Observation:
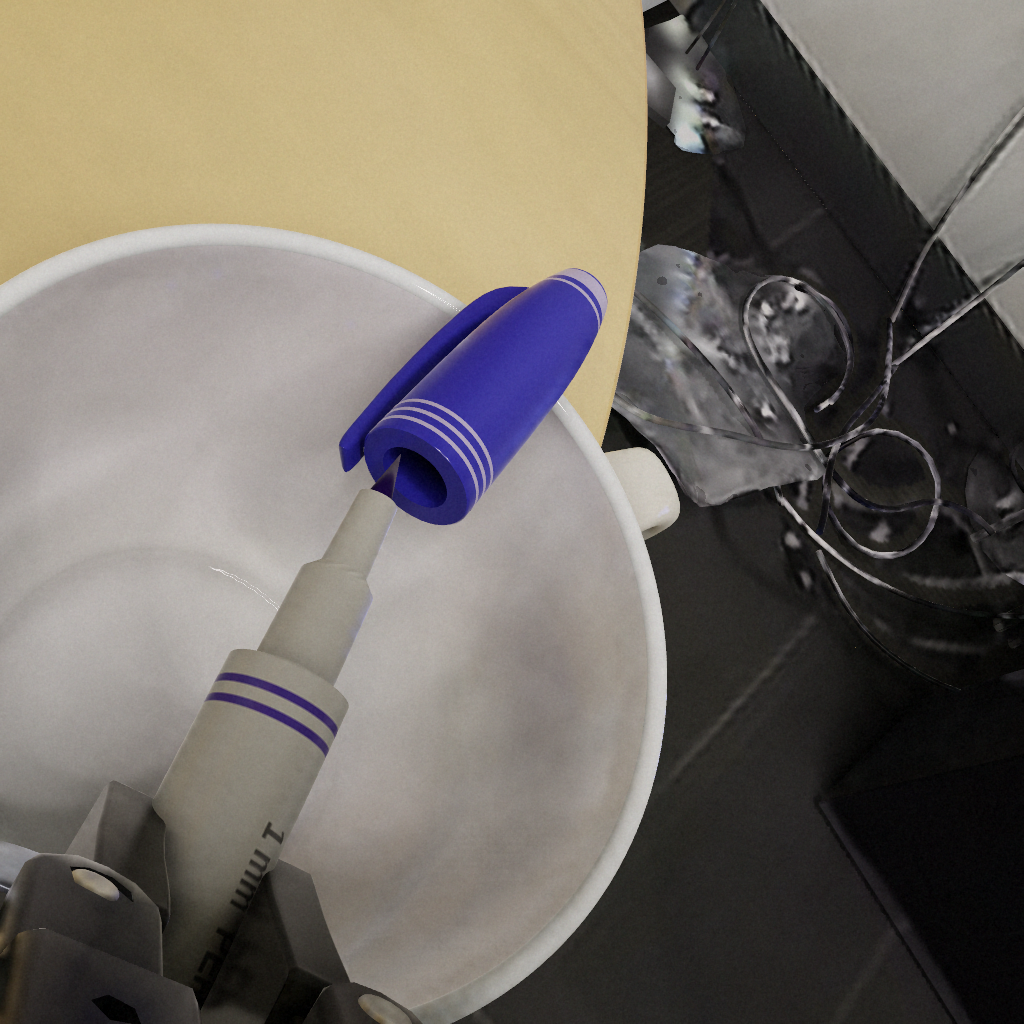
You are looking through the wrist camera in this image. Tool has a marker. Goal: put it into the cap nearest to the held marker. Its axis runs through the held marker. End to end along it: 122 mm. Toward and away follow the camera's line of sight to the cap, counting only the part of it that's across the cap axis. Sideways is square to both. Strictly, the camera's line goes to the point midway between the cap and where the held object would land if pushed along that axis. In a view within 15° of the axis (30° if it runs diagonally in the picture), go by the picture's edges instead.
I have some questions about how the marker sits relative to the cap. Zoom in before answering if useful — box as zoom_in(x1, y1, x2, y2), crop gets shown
zoom_in(230, 390, 560, 720)
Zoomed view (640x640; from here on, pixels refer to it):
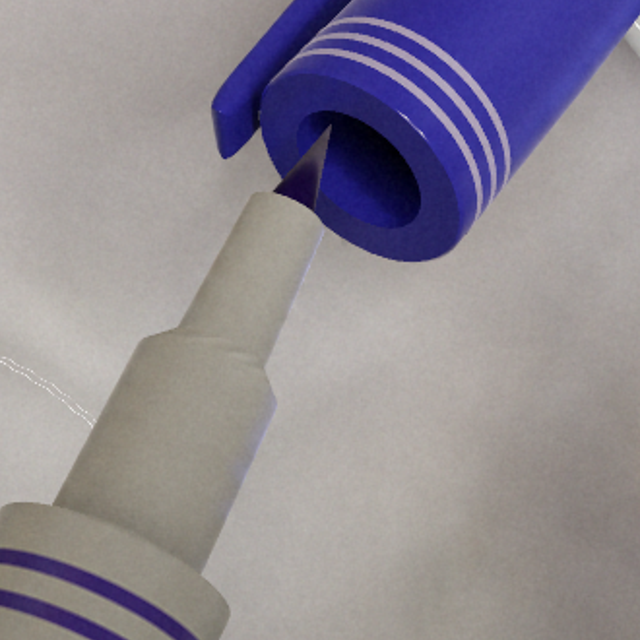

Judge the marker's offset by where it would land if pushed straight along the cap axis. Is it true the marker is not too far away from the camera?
Yes

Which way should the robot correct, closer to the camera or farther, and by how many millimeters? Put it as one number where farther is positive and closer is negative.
+8.8 mm

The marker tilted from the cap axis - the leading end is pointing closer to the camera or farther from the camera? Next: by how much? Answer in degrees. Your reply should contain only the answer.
5 degrees closer

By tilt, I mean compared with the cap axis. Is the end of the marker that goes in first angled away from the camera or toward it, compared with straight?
toward
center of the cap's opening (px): (358, 170)
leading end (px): (332, 122)
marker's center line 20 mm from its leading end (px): (213, 365)
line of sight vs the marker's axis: 62 degrees
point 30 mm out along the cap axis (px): (104, 450)
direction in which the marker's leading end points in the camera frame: [0.35, -0.82, 0.46]
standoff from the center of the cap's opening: 4.3 mm
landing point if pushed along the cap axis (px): (367, 84)
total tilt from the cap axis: 16 degrees
